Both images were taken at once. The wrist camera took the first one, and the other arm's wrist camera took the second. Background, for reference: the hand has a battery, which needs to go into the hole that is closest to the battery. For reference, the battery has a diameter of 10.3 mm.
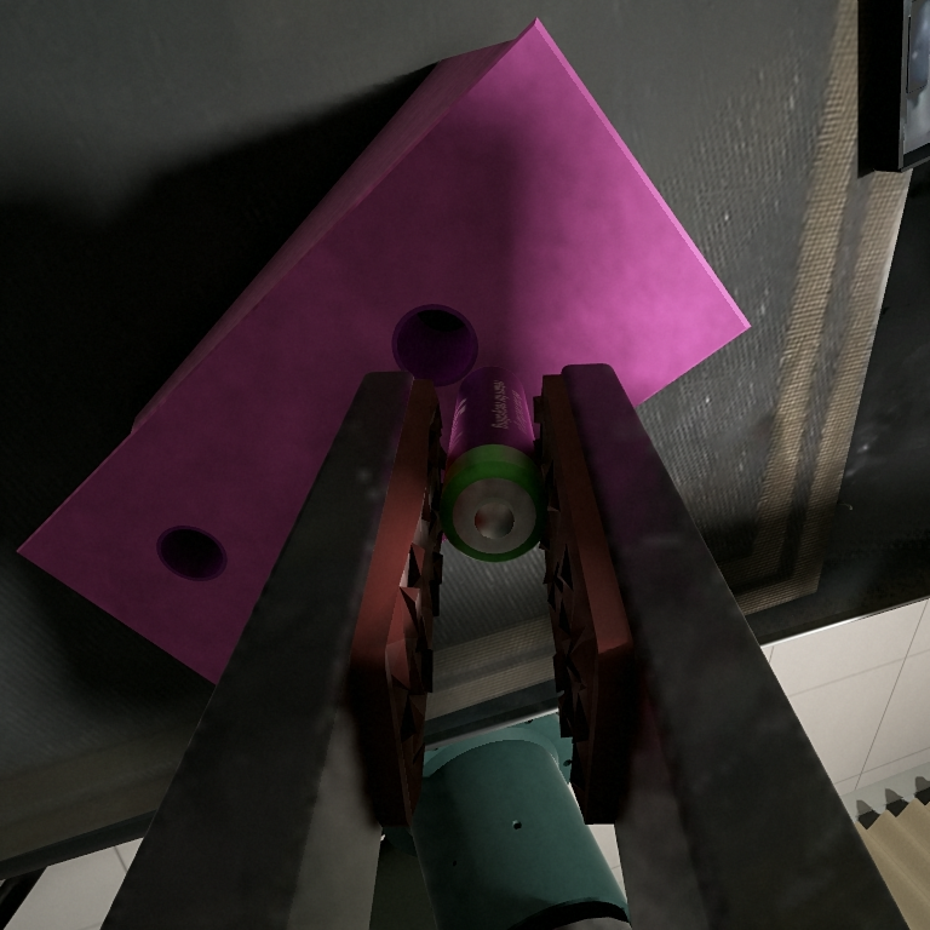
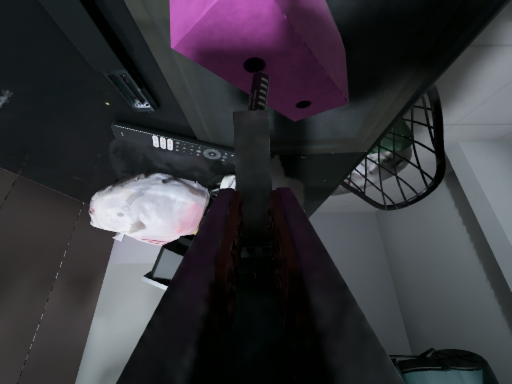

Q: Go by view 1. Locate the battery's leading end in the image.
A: [491, 398]
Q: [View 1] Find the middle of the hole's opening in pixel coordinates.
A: [434, 346]
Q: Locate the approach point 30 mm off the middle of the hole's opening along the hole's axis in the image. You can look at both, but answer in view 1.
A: [416, 427]
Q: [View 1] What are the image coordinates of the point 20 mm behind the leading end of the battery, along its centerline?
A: [492, 438]
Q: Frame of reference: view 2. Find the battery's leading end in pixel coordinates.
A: [261, 77]
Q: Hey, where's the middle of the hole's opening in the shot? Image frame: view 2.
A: [254, 65]
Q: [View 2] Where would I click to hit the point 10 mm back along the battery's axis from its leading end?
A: [258, 93]
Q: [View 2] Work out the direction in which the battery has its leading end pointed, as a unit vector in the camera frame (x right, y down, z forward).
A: [0.13, -0.99, 0.06]
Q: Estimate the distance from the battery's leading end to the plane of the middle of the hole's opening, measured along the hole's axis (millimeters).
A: 14.2 mm
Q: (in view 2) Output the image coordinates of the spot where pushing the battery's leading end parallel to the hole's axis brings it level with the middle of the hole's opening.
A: [259, 53]
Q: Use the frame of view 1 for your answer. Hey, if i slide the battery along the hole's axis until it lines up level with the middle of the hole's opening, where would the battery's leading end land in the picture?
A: [491, 363]
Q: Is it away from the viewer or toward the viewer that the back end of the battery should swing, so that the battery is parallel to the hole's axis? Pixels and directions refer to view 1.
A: Away
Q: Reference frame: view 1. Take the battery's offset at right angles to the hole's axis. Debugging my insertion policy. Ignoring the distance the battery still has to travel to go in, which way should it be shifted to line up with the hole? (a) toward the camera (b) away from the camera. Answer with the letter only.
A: a
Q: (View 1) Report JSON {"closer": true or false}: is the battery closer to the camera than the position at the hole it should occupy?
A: {"closer": false}
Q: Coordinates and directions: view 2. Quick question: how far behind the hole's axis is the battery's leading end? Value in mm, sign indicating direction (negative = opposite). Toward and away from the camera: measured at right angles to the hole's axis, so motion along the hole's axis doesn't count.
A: -9.5
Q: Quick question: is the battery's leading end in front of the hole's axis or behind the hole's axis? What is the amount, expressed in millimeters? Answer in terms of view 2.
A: In front, 9.5 mm
